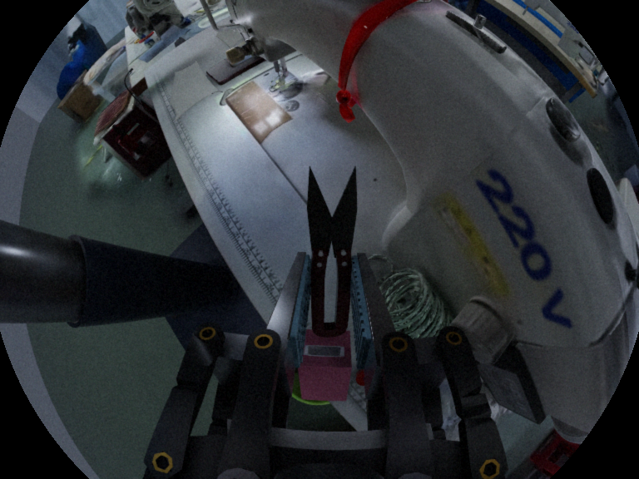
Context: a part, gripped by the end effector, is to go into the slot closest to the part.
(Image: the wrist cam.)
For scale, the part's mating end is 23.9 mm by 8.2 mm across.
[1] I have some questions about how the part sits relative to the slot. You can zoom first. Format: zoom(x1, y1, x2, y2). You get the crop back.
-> zoom(240, 220, 450, 430)
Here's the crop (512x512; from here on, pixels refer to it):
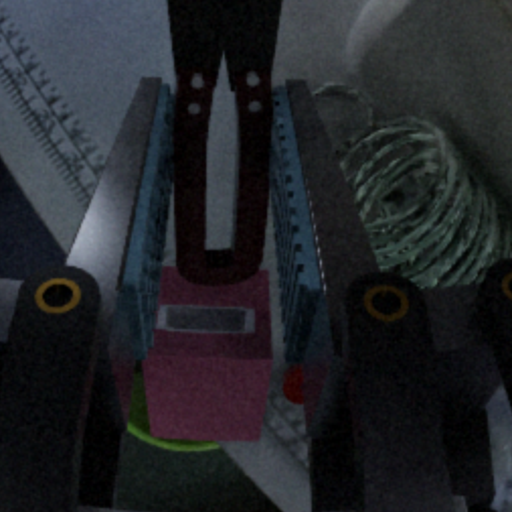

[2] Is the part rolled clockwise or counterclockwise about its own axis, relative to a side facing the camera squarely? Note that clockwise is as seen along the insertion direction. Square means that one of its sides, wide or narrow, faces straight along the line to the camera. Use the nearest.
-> counterclockwise

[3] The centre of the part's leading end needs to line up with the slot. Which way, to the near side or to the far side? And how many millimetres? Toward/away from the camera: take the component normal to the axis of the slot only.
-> 0 mm

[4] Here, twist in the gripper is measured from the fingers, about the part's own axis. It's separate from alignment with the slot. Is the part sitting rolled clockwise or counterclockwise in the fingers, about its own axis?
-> counterclockwise

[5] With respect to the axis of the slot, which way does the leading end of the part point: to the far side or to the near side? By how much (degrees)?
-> far side, 3 degrees

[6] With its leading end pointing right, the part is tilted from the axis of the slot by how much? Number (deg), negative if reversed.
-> 0

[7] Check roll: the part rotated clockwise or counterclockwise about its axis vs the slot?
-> counterclockwise

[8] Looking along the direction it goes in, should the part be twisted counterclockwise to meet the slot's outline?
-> No.

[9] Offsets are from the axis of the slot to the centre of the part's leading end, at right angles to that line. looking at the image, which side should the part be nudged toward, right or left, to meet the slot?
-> left

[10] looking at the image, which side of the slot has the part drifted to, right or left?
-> right
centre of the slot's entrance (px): [205, 319]
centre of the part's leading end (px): [217, 276]
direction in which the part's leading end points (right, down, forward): [0.00, 0.91, 0.42]
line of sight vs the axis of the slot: 40 degrees
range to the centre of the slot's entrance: 18.1 cm
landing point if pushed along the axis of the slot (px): [216, 319]
